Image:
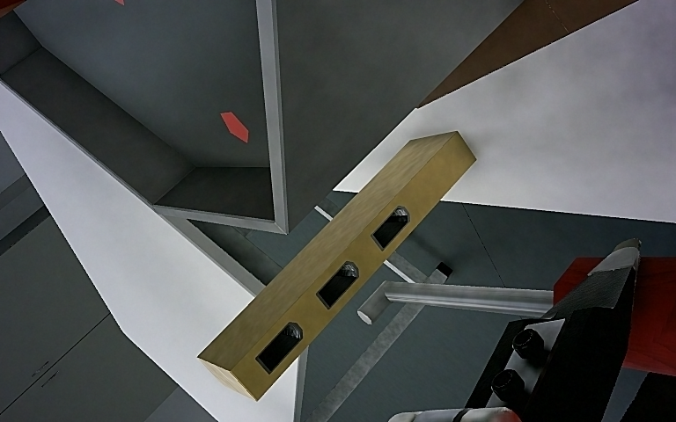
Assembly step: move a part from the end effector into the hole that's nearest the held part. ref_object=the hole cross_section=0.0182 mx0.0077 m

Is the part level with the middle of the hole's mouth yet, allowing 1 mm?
no
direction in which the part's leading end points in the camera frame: [-0.42, 0.06, 0.91]

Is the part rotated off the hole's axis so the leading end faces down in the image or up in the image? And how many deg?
1° down

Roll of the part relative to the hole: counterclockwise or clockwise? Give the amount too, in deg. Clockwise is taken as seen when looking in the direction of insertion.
0°
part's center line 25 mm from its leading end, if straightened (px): [415, 306]
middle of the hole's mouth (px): [339, 283]

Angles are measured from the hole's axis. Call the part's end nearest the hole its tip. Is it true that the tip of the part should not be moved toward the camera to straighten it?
No

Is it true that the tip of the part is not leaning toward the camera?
Yes
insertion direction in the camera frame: [-0.50, 0.03, 0.86]

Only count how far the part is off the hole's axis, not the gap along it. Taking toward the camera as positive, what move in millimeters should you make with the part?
4.4 mm
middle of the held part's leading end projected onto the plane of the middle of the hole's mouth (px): [347, 296]
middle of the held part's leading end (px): [375, 300]
